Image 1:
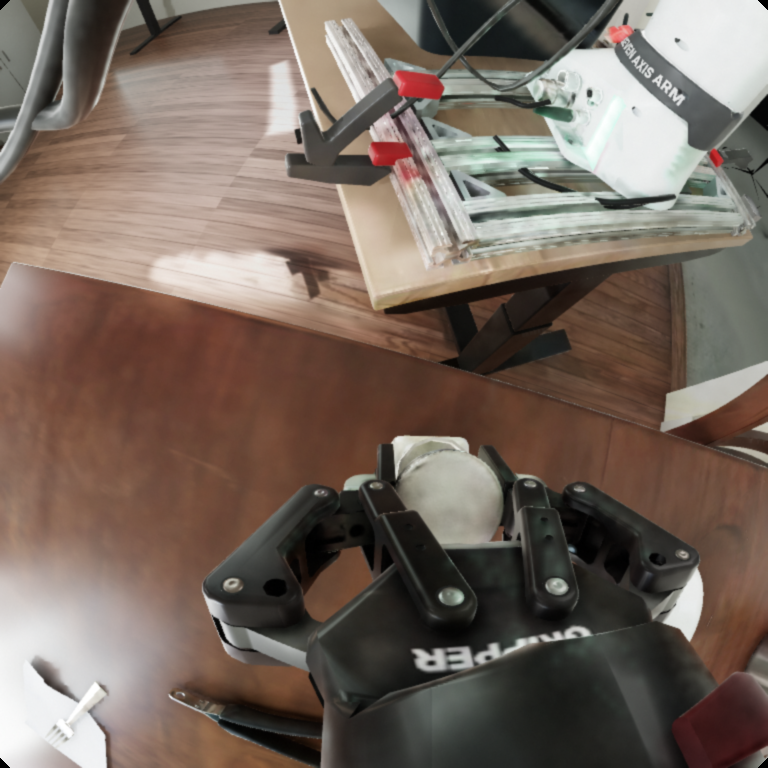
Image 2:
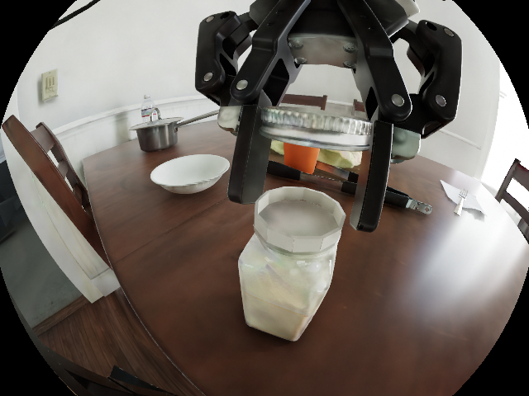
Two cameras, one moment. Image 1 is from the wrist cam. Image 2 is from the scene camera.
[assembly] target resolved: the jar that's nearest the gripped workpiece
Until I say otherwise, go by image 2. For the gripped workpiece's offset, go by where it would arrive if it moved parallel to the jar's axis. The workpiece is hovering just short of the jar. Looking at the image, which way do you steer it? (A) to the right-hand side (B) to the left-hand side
B

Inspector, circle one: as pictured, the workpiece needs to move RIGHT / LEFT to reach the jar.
Left

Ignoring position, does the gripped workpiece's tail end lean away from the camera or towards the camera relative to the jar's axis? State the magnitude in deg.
Away, 1°

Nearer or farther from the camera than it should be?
farther
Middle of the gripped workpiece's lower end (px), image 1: (445, 504)
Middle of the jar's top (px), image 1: (437, 477)
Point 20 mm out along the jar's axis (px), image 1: (444, 479)
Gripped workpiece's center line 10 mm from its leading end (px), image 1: (450, 507)
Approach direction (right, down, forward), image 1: [-0.02, 0.21, 0.98]
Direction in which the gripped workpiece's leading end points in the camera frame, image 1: [-0.01, 0.20, 0.98]
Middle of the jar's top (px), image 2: (300, 207)
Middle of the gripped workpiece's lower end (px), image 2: (315, 136)
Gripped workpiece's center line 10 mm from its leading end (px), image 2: (318, 111)
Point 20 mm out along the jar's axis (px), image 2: (306, 161)
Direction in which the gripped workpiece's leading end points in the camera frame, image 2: [-0.04, 0.86, 0.50]
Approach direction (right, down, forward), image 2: [-0.03, 0.86, 0.51]
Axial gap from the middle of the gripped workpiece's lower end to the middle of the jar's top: 28 mm
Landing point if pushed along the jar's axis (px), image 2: (307, 197)
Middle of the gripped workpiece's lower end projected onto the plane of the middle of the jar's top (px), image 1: (434, 497)
